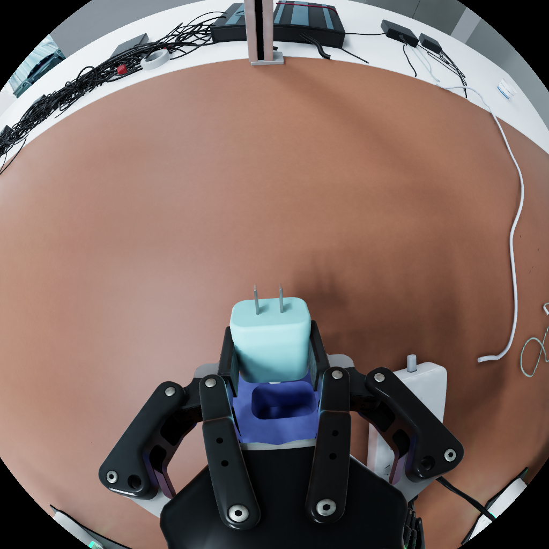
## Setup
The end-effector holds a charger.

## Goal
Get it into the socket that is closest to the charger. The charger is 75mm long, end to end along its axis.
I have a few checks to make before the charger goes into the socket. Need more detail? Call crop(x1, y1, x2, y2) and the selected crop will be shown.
crop(160, 230, 400, 470)
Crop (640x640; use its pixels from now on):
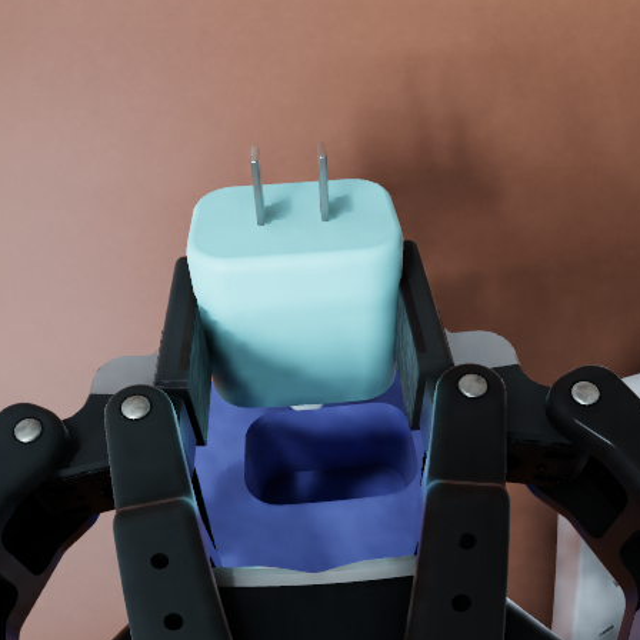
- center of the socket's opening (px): x=329, y=451
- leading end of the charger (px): x=307, y=404
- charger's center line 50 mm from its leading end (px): x=295, y=254
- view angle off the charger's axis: 39°
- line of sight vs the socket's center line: 34°
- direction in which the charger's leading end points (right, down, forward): [0.05, 0.91, 0.41]
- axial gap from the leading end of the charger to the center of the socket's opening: 10.2 mm
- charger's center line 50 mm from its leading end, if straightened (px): x=289, y=255
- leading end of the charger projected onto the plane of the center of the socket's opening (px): x=309, y=426

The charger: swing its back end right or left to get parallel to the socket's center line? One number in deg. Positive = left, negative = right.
1

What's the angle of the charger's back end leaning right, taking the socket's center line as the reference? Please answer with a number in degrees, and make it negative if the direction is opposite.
1

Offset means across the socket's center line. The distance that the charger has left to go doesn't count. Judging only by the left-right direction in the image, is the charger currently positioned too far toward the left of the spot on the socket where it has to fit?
Yes

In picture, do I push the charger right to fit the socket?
Yes

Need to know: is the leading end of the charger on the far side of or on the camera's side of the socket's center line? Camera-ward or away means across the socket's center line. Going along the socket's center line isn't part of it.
far side

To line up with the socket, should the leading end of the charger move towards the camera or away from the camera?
towards
